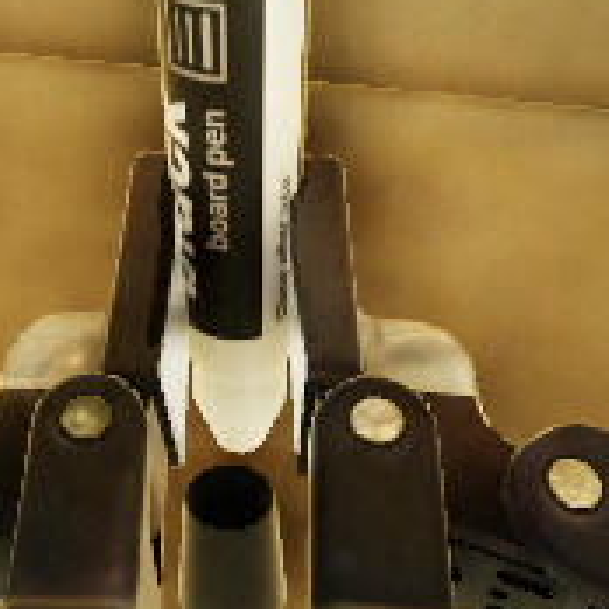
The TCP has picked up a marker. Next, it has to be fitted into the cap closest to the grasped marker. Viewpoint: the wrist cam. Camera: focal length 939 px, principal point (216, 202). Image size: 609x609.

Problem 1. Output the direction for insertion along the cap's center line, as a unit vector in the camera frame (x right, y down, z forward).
[0.03, 0.89, 0.45]
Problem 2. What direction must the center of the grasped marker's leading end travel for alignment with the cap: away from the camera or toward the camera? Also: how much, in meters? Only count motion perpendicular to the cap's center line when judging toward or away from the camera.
Toward, 0.0011 m
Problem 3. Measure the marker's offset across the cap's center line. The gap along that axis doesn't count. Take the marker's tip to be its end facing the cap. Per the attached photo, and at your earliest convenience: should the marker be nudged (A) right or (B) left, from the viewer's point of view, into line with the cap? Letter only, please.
B
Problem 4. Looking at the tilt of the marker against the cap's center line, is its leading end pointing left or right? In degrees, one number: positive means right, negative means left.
0
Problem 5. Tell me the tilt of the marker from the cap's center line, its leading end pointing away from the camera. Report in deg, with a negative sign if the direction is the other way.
8
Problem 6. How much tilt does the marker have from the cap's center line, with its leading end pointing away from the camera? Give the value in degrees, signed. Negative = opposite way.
8
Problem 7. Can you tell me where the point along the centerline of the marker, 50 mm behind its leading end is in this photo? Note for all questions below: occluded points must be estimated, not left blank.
(236, 175)
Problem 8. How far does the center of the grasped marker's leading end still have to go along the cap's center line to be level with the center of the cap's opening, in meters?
0.0128 m
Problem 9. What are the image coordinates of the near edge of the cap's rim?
(230, 530)
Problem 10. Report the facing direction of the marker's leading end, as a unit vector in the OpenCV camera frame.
[0.03, 0.82, 0.58]
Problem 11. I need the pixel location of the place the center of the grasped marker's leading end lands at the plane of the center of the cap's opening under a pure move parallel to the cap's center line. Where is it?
(241, 491)
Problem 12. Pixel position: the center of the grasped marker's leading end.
(240, 432)
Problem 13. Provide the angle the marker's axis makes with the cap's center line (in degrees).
8°
